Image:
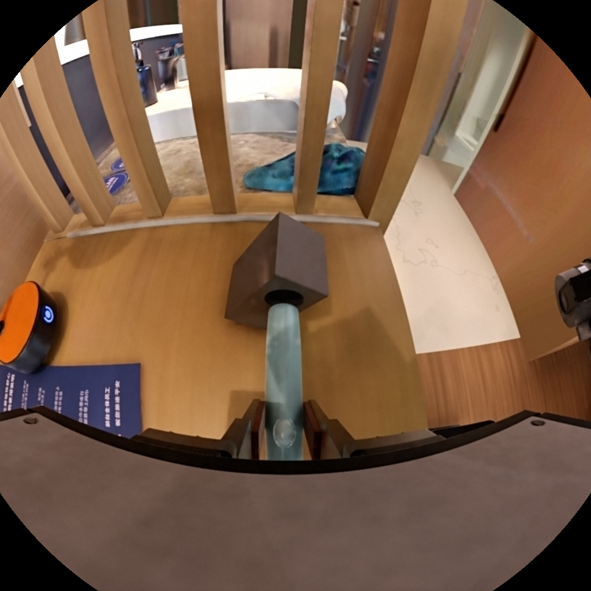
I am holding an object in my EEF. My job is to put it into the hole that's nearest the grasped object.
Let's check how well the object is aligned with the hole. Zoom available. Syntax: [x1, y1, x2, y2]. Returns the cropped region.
[210, 280, 380, 450]
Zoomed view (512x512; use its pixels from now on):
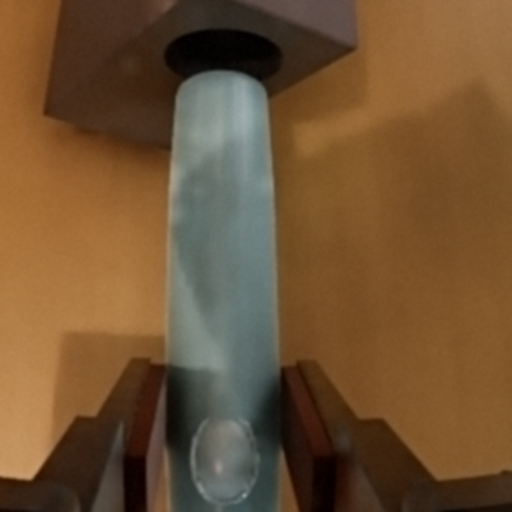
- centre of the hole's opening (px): (223, 59)
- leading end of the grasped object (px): (221, 86)
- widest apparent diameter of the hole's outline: 120 px
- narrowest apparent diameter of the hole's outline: 57 px
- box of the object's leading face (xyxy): [179, 66, 264, 103]
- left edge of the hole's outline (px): (163, 57)
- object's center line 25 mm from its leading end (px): (221, 194)
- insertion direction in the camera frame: [0.01, -0.87, 0.49]
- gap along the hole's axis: 5.0 mm
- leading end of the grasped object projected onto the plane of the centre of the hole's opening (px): (222, 66)
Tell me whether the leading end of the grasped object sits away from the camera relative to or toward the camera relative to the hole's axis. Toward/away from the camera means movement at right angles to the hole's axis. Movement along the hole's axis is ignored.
away
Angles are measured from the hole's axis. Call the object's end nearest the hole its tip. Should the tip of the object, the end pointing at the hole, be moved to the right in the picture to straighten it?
Yes
